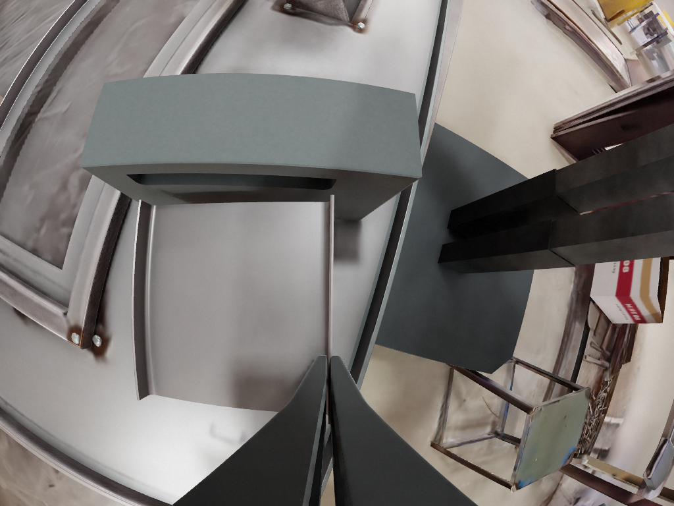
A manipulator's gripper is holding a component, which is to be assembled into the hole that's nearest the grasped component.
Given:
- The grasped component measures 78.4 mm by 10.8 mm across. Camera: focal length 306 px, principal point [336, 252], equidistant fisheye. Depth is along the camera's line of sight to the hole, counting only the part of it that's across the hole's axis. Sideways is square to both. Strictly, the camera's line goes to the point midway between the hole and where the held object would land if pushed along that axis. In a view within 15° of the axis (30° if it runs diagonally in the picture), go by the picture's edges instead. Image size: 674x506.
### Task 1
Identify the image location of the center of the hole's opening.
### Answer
[227, 179]
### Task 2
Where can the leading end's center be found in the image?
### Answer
[230, 199]
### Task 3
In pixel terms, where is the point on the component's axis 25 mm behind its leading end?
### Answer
[225, 266]
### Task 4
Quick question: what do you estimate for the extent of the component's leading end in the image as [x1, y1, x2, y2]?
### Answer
[139, 194, 334, 206]
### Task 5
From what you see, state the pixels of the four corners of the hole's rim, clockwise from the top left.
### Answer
[125, 174], [337, 179], [330, 190], [139, 185]
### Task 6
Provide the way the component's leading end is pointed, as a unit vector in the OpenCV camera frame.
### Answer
[0.01, -0.99, 0.11]
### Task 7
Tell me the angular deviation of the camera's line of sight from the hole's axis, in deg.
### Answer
72°
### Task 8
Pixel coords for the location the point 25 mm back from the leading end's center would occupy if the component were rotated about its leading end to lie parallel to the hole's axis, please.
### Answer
[225, 266]
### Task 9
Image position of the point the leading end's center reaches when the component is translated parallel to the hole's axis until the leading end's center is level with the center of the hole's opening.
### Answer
[231, 180]
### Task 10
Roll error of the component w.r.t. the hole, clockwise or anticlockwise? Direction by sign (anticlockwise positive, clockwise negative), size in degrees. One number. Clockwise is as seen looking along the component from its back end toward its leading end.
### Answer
+10
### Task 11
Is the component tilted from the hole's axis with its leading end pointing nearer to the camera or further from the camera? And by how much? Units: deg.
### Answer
Further, 1°
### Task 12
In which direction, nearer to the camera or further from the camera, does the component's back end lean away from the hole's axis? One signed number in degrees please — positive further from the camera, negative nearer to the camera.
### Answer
-1
